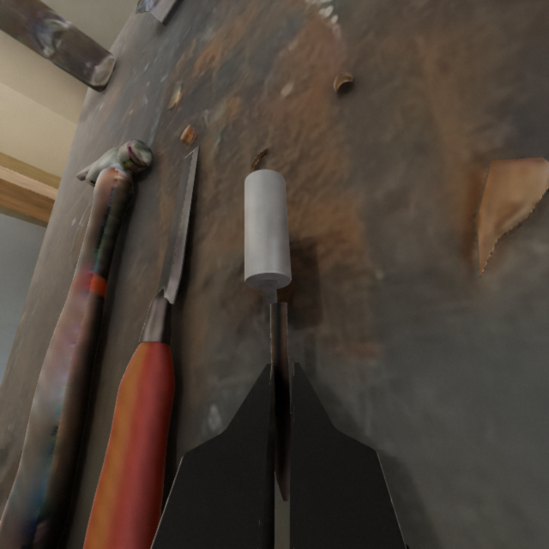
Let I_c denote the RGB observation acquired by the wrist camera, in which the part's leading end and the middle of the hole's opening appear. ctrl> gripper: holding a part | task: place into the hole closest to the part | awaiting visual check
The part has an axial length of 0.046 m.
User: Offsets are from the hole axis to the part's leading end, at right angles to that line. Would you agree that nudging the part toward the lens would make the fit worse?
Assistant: No

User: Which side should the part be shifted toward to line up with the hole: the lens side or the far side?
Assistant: the lens side

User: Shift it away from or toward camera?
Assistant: Toward

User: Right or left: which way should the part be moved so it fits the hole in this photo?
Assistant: left

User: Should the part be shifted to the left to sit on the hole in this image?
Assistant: Yes

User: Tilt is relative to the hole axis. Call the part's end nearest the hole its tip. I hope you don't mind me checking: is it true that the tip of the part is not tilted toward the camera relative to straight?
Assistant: No

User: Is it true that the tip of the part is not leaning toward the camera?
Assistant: No
